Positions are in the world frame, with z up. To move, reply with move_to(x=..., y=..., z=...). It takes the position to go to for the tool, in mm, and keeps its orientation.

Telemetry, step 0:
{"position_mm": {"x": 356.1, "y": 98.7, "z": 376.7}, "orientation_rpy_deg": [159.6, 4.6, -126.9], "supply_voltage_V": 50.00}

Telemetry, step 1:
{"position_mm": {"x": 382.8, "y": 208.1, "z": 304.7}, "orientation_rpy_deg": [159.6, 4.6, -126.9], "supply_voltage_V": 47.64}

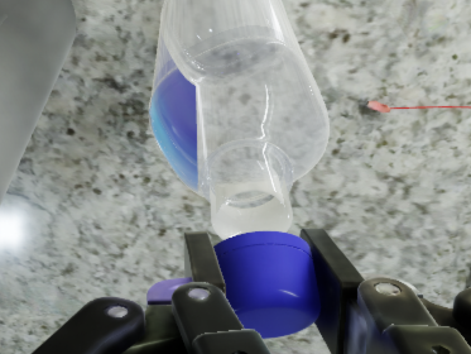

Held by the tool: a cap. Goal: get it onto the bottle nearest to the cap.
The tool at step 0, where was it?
{"x": 356.1, "y": 98.7, "z": 376.7}
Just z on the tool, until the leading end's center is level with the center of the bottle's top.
move_to(x=382.8, y=208.1, z=288.3)
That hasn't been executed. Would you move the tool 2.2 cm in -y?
move_to(x=382.8, y=186.1, z=304.7)
